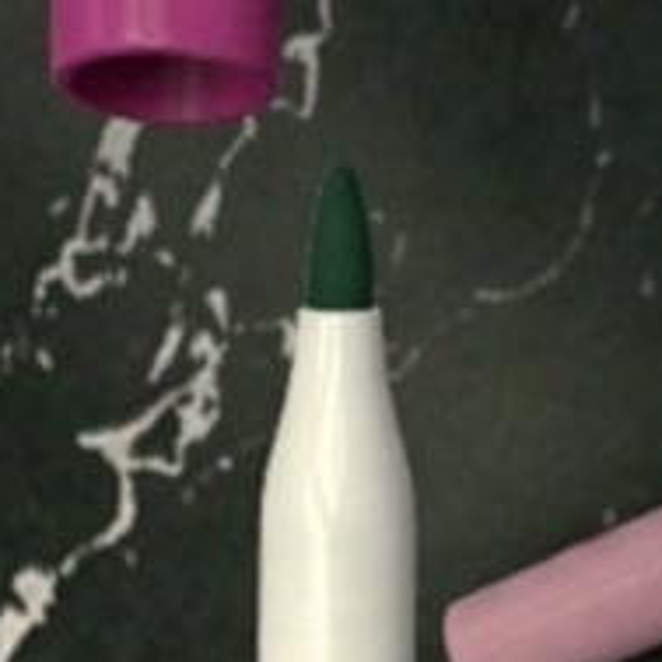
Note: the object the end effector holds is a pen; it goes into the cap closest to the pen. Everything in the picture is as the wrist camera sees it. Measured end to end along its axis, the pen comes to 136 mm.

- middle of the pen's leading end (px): (341, 164)
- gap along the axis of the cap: 2.1 mm
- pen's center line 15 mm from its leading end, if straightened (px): (335, 473)
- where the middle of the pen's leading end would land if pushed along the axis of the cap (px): (341, 119)
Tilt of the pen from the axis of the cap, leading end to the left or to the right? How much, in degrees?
1 degree left
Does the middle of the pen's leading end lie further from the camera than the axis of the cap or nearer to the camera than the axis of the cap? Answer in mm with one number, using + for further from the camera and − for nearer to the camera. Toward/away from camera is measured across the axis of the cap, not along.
+3.4
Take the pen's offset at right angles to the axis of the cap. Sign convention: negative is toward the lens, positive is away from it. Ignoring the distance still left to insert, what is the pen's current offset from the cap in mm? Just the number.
3.4
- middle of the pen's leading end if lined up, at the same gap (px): (165, 135)
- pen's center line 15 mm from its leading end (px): (338, 474)
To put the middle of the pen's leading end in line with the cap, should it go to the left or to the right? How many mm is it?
8.5 mm left
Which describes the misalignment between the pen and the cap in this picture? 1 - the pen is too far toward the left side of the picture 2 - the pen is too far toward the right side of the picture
2
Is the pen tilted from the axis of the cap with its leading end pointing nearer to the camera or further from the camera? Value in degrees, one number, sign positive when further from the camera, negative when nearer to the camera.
-19
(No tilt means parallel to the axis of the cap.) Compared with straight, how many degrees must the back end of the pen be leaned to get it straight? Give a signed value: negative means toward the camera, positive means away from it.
-19°
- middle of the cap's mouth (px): (166, 89)
